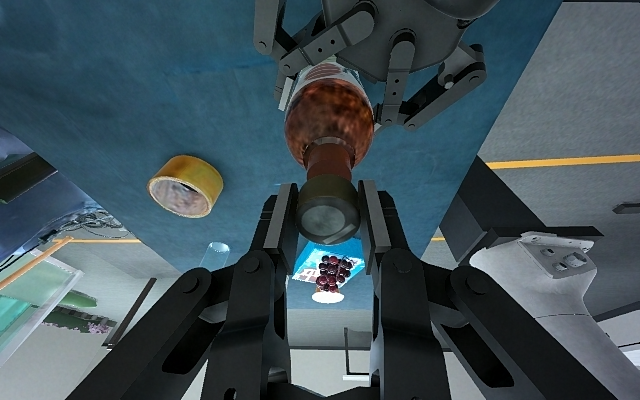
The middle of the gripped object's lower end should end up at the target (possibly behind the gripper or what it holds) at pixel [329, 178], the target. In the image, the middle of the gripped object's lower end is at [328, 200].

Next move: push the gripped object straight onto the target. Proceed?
No. Swing the gripped object's back end 10° away from the camera, pivoting on its leading end. Shift the gripped object 3 mm toward the camera. Then slide it straight on.
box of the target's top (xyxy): [306, 159, 351, 194]
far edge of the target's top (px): [329, 194]
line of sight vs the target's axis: 39°
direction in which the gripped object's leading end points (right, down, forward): [0.04, -0.57, 0.82]
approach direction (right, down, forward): [0.03, -0.71, 0.71]
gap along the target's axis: 15 mm
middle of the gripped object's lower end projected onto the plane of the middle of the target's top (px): [328, 182]
